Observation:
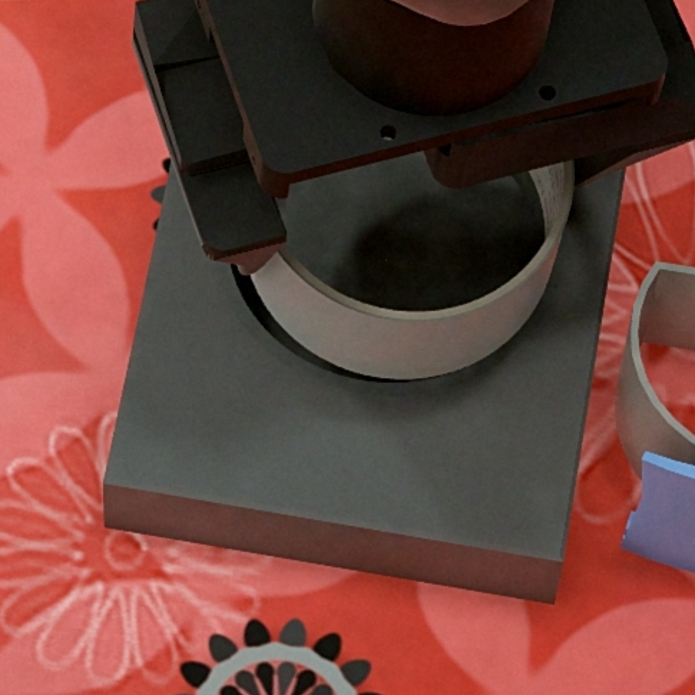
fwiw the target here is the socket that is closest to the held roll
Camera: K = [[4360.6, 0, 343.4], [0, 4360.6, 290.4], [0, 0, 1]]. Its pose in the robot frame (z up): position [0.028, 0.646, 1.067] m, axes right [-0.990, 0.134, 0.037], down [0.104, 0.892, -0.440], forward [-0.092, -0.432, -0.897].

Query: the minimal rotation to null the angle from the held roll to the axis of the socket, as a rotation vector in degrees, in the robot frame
[7, 0, 0]
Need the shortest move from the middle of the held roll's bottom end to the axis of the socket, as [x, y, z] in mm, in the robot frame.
[1.2, -6.4, 0.0]
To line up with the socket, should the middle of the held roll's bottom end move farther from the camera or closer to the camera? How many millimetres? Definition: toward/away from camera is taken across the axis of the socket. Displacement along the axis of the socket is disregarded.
6.0 mm farther
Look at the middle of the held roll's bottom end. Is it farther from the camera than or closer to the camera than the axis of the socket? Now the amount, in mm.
6.0 mm closer
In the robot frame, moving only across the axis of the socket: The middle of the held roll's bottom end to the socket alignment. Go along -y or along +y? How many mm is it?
6.4 mm -y
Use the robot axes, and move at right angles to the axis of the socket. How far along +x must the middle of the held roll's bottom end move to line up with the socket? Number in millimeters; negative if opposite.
1.2
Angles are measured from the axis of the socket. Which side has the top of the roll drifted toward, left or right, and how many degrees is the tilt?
Right, 2°
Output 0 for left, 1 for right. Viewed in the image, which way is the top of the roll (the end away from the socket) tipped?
1
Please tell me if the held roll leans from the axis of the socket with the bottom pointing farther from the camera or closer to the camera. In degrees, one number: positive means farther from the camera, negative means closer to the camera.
6
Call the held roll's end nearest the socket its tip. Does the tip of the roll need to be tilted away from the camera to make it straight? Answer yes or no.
no
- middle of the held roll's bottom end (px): (399, 230)
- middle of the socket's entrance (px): (388, 236)
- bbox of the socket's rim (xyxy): [227, 94, 549, 382]
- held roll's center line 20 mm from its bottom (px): (404, 203)
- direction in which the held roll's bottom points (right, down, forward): [-0.06, 0.34, 0.94]
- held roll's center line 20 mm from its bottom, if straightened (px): (403, 195)
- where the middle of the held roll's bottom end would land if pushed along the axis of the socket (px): (396, 257)
